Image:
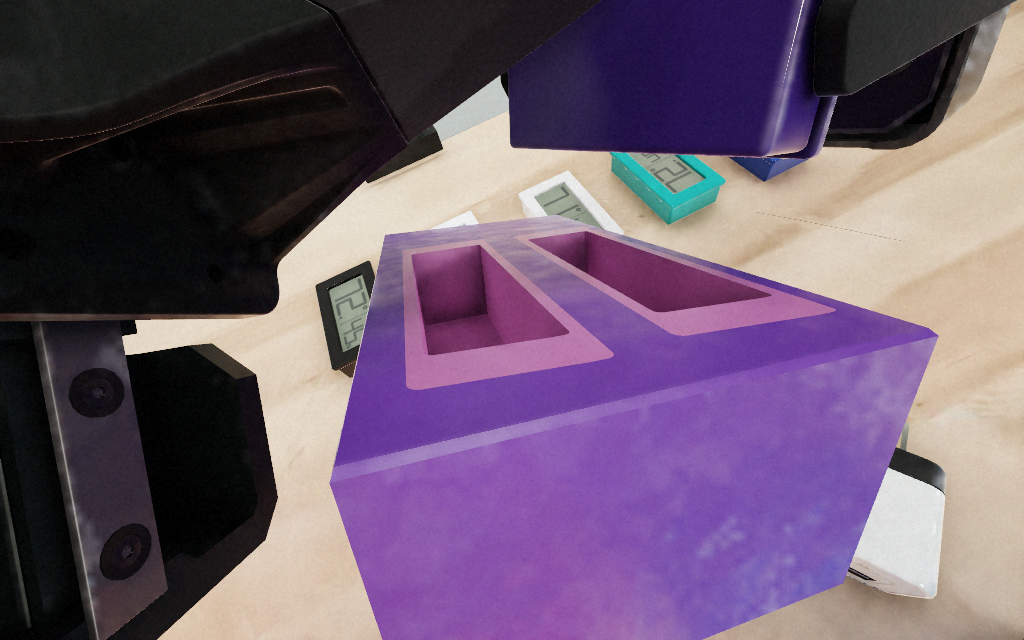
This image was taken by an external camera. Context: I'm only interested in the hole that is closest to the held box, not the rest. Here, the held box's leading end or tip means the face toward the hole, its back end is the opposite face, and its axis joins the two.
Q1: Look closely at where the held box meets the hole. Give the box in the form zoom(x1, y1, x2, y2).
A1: zoom(390, 0, 890, 500)
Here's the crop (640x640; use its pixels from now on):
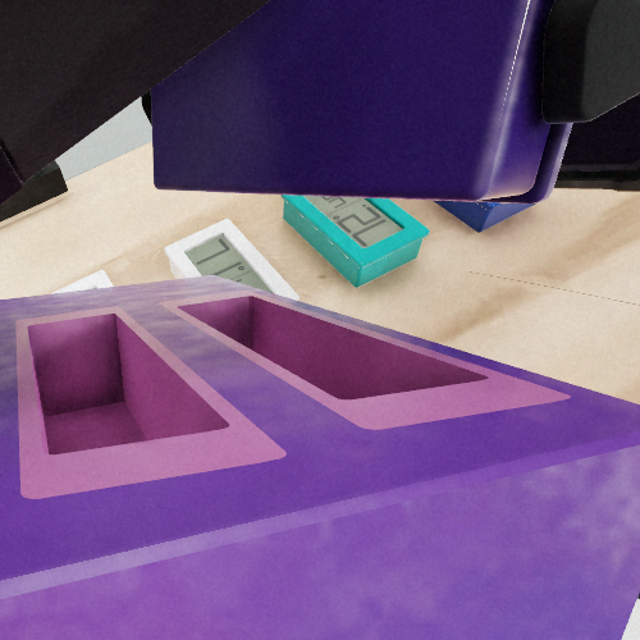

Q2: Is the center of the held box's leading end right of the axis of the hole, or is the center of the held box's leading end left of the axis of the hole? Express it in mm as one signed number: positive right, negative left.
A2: 2

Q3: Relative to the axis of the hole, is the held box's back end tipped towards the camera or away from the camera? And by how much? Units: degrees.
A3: Towards, 3 deg

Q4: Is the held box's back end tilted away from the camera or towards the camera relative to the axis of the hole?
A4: Towards

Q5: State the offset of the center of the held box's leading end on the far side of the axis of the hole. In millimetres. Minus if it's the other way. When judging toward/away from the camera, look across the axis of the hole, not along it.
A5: 2

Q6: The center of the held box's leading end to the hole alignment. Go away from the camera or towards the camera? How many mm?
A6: Towards, 2 mm

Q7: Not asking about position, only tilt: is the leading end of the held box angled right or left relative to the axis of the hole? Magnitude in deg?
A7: Left, 3 deg

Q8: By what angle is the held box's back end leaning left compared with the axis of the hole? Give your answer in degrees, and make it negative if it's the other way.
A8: -3

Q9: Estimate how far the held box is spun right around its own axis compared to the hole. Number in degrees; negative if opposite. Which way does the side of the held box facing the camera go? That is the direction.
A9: 20

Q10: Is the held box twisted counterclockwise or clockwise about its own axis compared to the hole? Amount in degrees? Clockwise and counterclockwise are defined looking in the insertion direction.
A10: Counterclockwise, 20 deg
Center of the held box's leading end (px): x=302, y=198
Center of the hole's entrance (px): x=282, y=330
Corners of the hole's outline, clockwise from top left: x=173, y=305, x=251, y=295, x=492, y=378, x=348, y=405
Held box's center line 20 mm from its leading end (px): x=317, y=30
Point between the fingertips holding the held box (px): x=285, y=100
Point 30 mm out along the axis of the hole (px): x=287, y=112
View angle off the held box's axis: 86 deg
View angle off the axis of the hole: 76 deg
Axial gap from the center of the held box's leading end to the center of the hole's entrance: 19 mm
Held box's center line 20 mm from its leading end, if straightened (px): x=308, y=33
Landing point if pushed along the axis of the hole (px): x=297, y=326
